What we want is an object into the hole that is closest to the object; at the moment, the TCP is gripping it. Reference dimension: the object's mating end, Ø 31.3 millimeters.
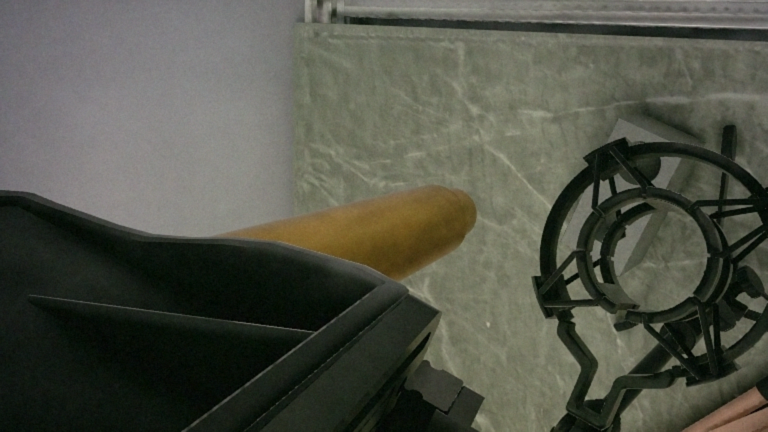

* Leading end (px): (453, 212)
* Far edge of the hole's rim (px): (617, 169)
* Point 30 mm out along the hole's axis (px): (623, 168)
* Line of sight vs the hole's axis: 19°
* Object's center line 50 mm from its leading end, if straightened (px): (384, 234)
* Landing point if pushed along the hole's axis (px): (635, 156)
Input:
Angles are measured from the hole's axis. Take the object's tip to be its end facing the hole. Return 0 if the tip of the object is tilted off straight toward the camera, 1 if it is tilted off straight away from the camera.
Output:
1
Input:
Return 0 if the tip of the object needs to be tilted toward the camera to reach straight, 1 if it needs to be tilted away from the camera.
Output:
0
